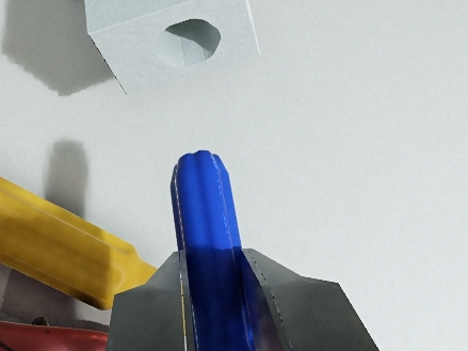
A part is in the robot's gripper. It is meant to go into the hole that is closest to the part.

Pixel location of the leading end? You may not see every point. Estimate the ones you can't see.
(196, 159)

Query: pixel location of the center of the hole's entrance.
(187, 44)

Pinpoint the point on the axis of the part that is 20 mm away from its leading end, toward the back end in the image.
(207, 235)

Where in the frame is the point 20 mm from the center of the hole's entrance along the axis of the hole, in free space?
(198, 108)

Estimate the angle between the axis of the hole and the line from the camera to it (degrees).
50 degrees

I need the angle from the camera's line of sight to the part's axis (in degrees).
60 degrees

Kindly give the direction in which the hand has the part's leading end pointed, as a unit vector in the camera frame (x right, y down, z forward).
[-0.11, -0.91, 0.39]

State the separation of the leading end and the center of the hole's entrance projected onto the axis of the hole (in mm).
32.5 mm

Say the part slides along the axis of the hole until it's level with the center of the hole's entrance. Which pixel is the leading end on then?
(179, 51)

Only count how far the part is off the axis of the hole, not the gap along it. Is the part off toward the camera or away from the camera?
away from the camera

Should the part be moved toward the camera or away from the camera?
toward the camera
